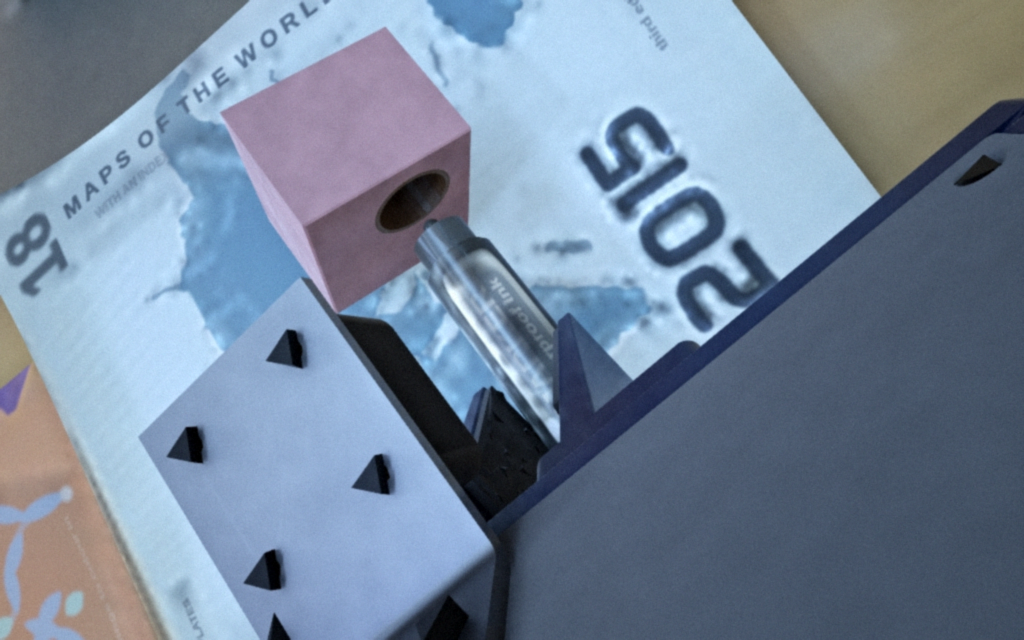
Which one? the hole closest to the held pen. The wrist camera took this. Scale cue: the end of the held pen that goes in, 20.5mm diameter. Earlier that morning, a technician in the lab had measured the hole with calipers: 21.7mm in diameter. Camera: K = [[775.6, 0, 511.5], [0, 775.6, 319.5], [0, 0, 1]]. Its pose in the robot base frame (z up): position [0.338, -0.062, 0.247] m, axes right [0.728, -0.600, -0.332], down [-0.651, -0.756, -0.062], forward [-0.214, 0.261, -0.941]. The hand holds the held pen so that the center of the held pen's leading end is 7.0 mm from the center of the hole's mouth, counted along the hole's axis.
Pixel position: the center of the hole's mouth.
(413, 202)
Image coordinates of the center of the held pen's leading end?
(427, 221)
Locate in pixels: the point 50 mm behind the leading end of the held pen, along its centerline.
(535, 362)
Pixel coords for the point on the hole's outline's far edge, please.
(423, 215)
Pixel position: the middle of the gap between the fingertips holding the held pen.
(556, 394)
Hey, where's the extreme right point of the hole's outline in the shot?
(444, 177)
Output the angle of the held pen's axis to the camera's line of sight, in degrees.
62°
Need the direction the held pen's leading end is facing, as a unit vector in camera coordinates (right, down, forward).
[-0.58, -0.75, 0.31]
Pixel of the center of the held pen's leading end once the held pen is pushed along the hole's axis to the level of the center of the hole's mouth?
(412, 202)
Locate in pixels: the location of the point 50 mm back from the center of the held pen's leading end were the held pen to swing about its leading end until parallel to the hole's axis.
(539, 363)
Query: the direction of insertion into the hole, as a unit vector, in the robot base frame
[0.00, 1.00, 0.00]
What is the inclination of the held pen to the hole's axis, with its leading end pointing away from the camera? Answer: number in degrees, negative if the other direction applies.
3
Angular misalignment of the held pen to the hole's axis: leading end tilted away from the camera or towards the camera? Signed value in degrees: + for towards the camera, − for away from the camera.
-3
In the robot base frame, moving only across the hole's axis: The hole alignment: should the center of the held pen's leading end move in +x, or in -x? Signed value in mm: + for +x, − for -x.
0
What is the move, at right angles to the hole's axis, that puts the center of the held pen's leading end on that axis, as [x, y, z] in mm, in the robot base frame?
[0.2, 0.0, 0.1]
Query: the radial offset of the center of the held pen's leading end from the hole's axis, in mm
0 mm
